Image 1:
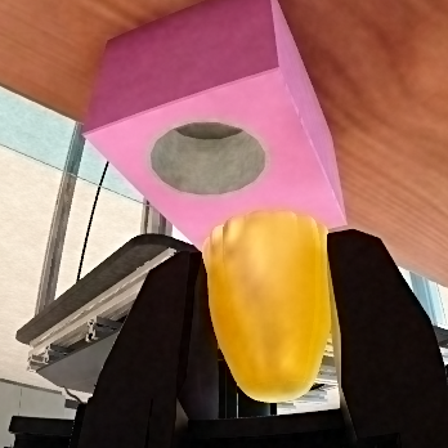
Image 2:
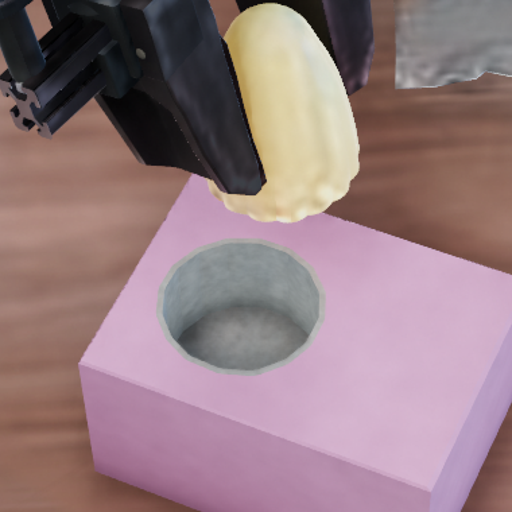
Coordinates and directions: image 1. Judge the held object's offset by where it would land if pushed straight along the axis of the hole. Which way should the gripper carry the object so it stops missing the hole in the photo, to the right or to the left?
It should carry it to the left.
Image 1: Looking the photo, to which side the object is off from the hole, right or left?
Right
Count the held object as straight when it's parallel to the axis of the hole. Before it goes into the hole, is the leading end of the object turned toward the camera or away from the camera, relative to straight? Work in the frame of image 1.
away
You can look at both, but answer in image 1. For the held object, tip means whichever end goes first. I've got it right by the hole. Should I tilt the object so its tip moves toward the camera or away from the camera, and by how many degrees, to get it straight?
Tip toward the camera, 5°
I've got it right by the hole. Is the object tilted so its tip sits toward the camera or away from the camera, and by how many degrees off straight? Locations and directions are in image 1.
Tip away from the camera, 5°
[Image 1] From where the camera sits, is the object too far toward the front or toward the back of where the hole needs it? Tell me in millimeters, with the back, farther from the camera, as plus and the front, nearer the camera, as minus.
-3.3 mm
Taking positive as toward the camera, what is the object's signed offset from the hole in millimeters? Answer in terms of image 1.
+3.3 mm
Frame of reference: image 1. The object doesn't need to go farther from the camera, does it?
Yes, it does.
